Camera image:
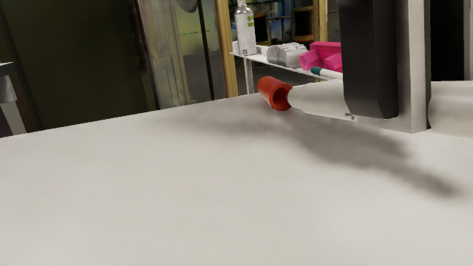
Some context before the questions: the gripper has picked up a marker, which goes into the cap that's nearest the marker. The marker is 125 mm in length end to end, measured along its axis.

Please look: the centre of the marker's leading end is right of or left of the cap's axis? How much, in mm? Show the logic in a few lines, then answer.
Leading end at [286, 96], cap at [282, 97]
Gap along the axis ≈ 2.8 mm
Pushed straight in, it lands at [284, 95]
Its miss has a component of 1.4 px right
Scale that way ≈ 1.67 px/mm
Offset = 1.4 / 1.67 = 0.8 mm
Final answer: 0.8 mm right
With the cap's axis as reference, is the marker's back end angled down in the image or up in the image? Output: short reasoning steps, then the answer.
Leading end at [286, 96]
50 mm back along its center line: [341, 100]
If it were straight, that would be at [323, 122]
The difference has a component of 20.3 px up in the image
At about 2.33 px/mm, that's 20.3 / 2.33 = 8.7 mm
Its back end leans asin(8.7 / 50) = 10° that way, so its leading end points down in the image
Final answer: Up
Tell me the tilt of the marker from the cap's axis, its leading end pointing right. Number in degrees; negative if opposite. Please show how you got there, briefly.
Leading end at [286, 96]
50 mm back along its center line: [341, 100]
If it were straight, that would be at [323, 122]
The difference has a component of 17.0 px right
At about 2.26 px/mm, that's 17.0 / 2.26 = 7.5 mm
Its back end leans asin(7.5 / 50) = 9° that way, so its leading end points left
Final answer: -9
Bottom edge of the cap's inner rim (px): [282, 107]
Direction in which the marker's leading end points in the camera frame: [-0.31, -0.15, 0.94]
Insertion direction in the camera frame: [-0.17, -0.33, 0.93]
